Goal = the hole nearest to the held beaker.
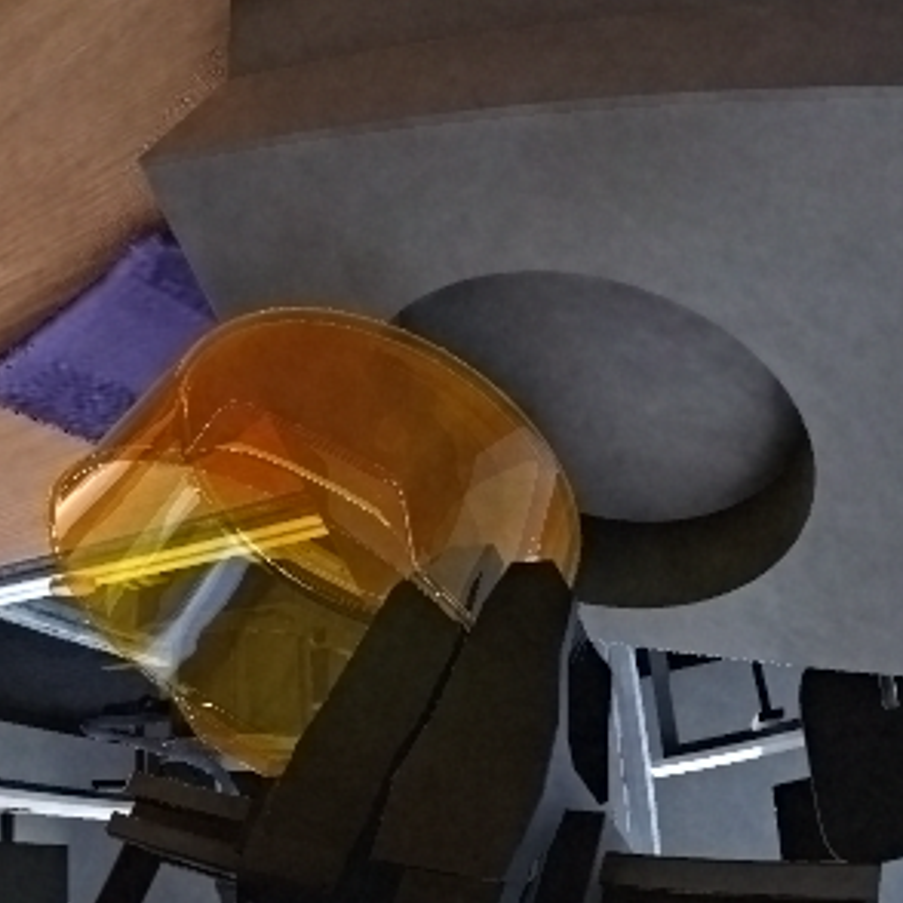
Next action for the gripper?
Tilt the held beaker's rear end 2.3° to the right and 4.5° further from the camera, pivoting on its leading end. Move the held beaker 32.8 mm to the right and 14.7 mm nearer to the camera. Then slide it straight in.
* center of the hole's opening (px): (575, 469)
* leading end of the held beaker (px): (366, 489)
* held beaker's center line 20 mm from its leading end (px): (317, 569)
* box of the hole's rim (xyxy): [355, 271, 815, 608]
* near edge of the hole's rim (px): (668, 298)
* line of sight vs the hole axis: 49.9°
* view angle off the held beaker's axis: 52.2°
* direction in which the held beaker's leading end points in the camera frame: [0.45, -0.62, 0.64]
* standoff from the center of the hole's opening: 10.8 mm
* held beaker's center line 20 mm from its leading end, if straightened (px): (320, 576)
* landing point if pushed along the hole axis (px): (388, 446)
